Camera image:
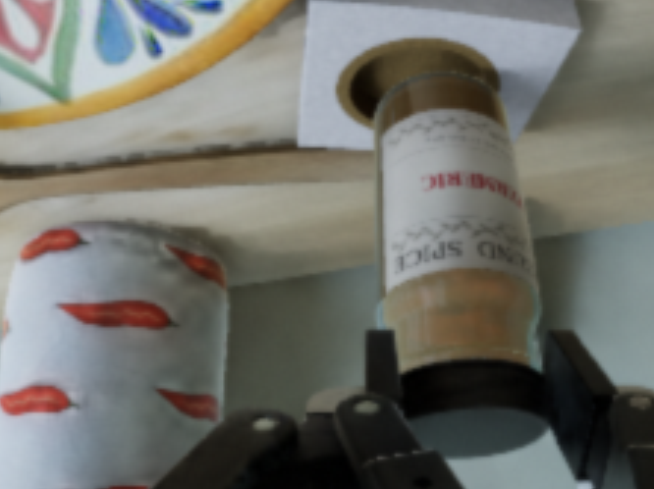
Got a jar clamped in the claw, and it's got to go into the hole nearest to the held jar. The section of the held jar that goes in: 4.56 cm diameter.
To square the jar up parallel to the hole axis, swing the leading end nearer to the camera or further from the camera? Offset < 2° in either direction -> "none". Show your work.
If it were straight, the jar would be seen about 55° from end-on
It's seen about 45° from end-on
Its rear end leans 55 - 45 = 10° nearer to the camera, so its leading end points further from the camera
Answer: nearer
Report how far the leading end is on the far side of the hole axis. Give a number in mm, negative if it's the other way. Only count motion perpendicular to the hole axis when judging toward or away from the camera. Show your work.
Leading end at [439, 117], hole at [418, 91]
Gap along the axis ≈ 7.3 mm
Pushed straight in, it lands at [438, 100]
Its miss has a component of 10.7 px further from the camera
Scale that way ≈ 1.7 px/mm
Offset = 10.7 / 1.7 = 6.3 mm
Answer: +6.3
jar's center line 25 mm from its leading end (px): [445, 172]
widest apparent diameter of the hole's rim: 138 px
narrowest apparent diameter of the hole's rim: 82 px
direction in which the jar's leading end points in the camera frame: [0.01, -0.87, 0.49]
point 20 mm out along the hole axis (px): [422, 139]
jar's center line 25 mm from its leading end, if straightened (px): [445, 180]
